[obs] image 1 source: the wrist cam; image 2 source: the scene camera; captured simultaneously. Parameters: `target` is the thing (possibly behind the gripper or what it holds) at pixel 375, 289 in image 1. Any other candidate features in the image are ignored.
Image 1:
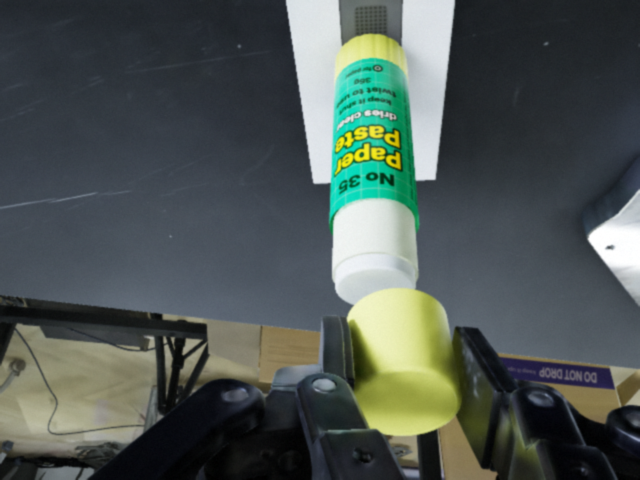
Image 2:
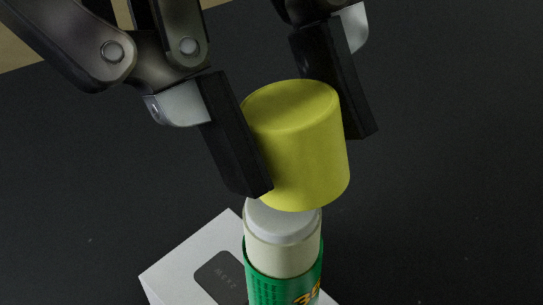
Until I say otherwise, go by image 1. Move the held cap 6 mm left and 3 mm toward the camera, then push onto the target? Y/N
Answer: No. Swing the held cap's back end 2° left and 16° away from the camera, pivoting on its leading end. Then make that move, and slide it straight on.
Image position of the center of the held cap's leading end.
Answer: (396,324)
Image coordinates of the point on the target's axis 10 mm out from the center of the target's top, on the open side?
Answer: (375,318)
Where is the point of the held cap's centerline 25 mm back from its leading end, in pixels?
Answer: (403,392)
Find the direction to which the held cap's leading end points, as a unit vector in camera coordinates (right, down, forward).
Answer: [0.03, -0.62, 0.78]
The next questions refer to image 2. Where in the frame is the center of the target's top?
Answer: (281,203)
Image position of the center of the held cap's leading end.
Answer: (302,179)
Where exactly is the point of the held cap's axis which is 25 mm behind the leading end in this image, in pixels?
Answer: (289,114)
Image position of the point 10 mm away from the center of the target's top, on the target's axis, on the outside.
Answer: (281,185)
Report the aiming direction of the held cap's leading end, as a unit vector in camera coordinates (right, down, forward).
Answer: [0.19, 0.80, 0.57]
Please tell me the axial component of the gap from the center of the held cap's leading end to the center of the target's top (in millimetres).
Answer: 10 mm
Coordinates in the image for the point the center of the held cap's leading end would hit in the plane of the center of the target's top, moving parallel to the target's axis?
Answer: (301,198)
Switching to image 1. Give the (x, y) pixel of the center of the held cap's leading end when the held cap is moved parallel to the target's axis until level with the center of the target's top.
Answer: (395,295)
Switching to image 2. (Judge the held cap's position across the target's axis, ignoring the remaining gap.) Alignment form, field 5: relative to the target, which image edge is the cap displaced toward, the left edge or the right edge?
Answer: Right edge
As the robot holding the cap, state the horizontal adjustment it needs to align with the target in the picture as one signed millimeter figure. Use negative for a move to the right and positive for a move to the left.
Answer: +7 mm
